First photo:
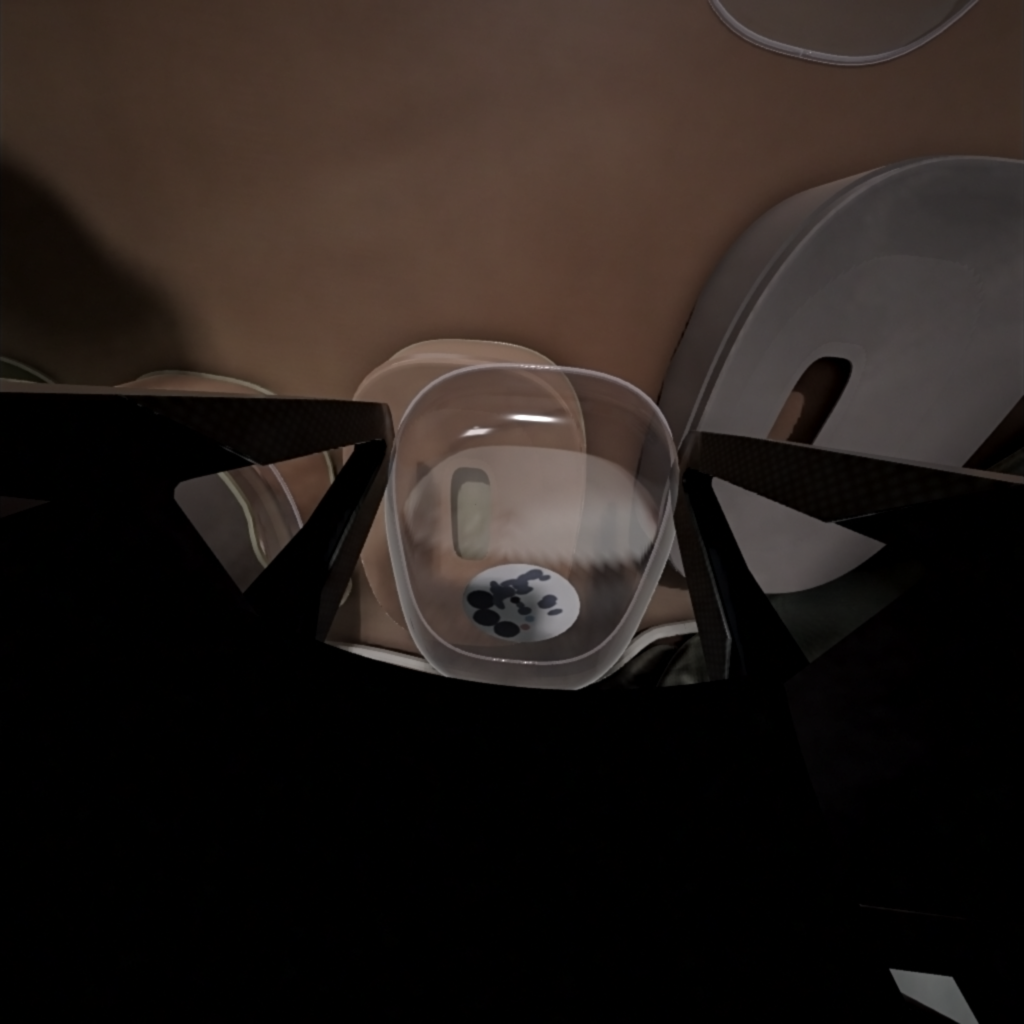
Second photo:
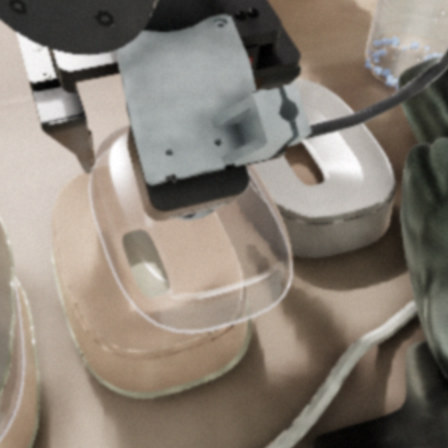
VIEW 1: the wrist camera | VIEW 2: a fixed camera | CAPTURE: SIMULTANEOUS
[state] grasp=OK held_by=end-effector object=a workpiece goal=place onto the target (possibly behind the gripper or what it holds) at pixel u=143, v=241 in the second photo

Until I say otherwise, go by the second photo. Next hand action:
Swing the workpiece's tail end 4° away from the camera, pivoting on its leading end. Shift the workpiece 0.0233 m left and 0.0075 m toward the camera. Then push it straight on.
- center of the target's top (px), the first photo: (463, 540)
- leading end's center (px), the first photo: (522, 559)
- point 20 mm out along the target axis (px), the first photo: (453, 573)
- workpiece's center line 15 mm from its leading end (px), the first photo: (521, 589)
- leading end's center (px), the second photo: (185, 218)
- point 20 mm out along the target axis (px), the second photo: (142, 217)
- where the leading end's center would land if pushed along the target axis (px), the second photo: (185, 230)
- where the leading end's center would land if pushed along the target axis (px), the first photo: (523, 544)
